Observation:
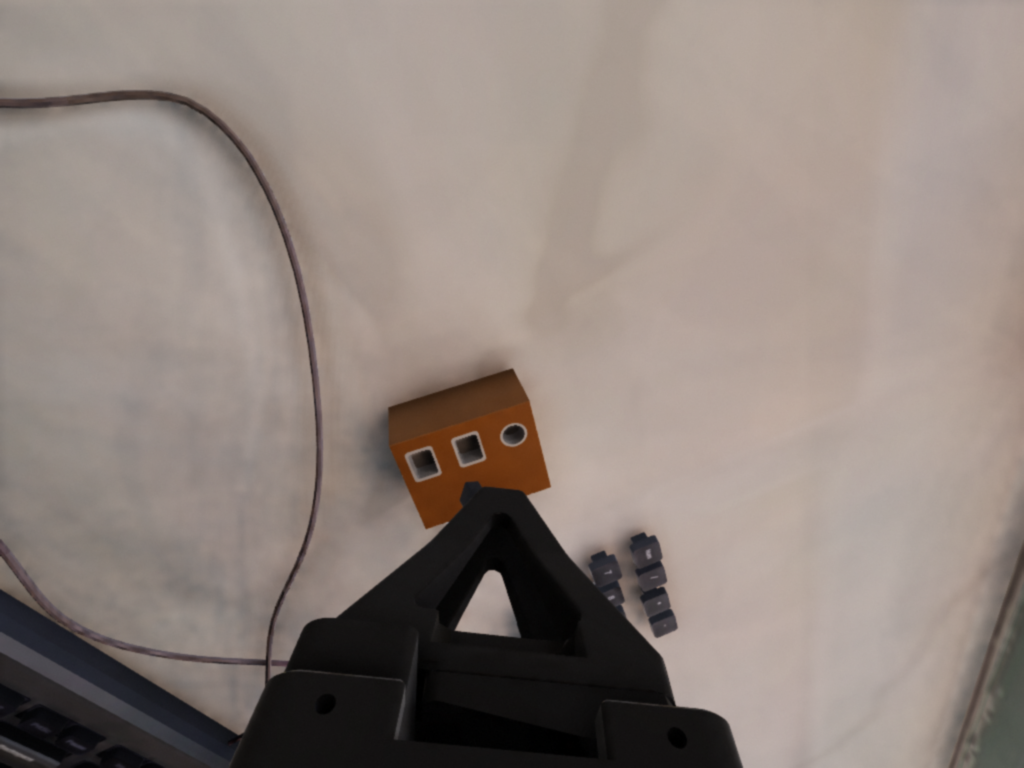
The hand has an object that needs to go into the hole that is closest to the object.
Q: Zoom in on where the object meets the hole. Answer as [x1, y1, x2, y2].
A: [400, 400, 520, 520]
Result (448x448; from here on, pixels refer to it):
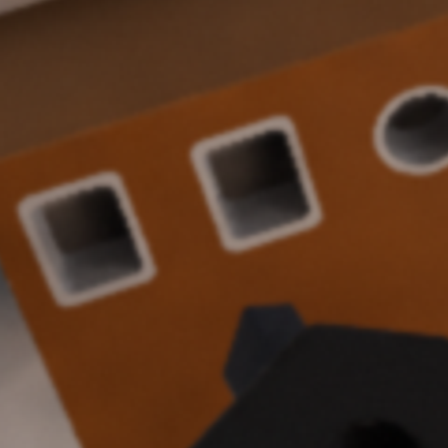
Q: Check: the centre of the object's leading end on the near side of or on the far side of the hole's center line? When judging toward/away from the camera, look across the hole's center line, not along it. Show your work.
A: Leading end at (258, 341), hole at (257, 185)
Gap along the axis ≈ 20.2 mm
Pushed straight in, it lands at (229, 216)
Its miss has a component of 23.3 px to the far side
Scale that way ≈ 7.98 px/mm
Offset = 23.3 / 7.98 = 2.9 mm
Answer: far side
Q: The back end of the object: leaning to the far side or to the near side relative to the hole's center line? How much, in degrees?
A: far side, 6 degrees
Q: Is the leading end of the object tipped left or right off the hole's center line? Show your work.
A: Leading end at (258, 341)
10 mm back along its center line: (301, 413)
If it were straight, that would be at (274, 413)
The difference has a component of 25.9 px right
At about 11.33 px/mm, that's 25.9 / 11.33 = 2.3 mm
Its back end leans asin(2.3 / 10) = 13° that way, so its leading end points left
Answer: left
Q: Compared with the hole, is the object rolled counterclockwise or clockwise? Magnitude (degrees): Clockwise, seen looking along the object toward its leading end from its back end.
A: clockwise, 31 degrees
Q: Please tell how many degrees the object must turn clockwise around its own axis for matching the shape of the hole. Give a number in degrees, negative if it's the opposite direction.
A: -31
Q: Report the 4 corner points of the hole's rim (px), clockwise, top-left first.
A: (200, 153), (283, 126), (312, 216), (232, 242)
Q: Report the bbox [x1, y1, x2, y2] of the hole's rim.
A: [200, 126, 312, 242]
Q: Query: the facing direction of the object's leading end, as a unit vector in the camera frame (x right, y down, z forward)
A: [-0.45, -0.48, 0.76]
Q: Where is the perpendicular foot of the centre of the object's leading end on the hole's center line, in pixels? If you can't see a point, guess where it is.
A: (288, 307)
